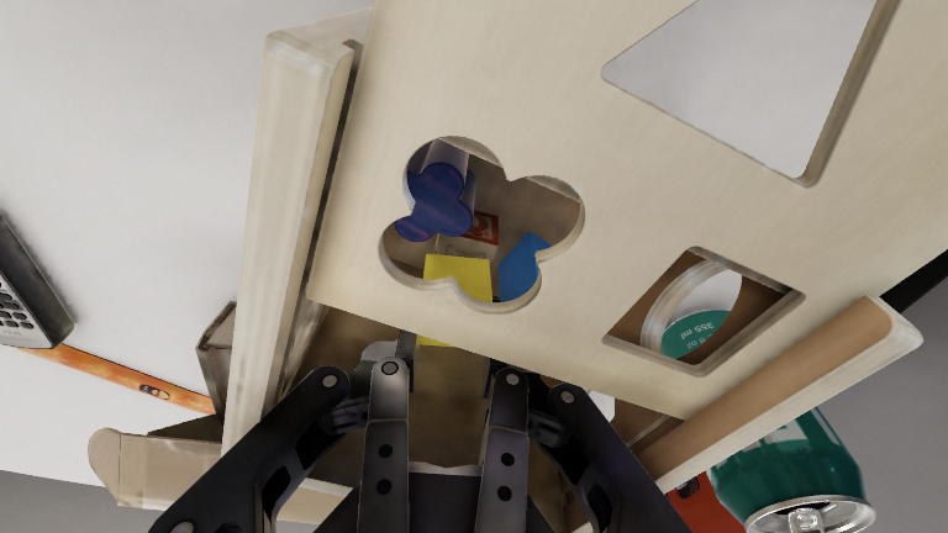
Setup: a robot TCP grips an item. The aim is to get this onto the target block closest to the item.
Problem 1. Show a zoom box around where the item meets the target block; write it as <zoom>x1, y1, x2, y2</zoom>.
<zoom>370, 200, 510, 340</zoom>
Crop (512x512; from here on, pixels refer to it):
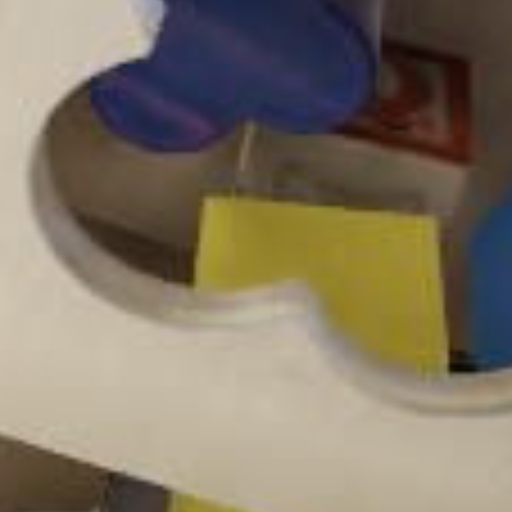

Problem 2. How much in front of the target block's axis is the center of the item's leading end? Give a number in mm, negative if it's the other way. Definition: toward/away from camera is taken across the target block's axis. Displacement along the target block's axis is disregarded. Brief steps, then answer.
Leading end at (308, 290), target block at (339, 228)
Gap along the axis ≈ 9.6 mm
Pushed straight on, it lands at (314, 248)
Its miss has a component of 22.6 px away from the viewer
Scale that way ≈ 5.7 px/mm
Offset = 22.6 / 5.7 = 4.0 mm
Answer: -4.0

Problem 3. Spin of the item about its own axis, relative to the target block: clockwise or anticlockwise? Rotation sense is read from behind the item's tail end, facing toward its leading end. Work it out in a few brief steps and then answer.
Across its leading end, its midline runs from (197, 280) to (418, 300)
Matched to the target block, that would run from (199, 270) to (415, 310)
So it's rolled about 7° anticlockwise
Answer: anticlockwise
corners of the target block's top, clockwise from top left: (256, 112), (475, 165), (412, 332), (212, 287)
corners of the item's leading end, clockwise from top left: (204, 192), (436, 215), (401, 377), (191, 360)
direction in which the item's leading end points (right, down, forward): [-0.02, -0.64, 0.77]
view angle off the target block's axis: 36°
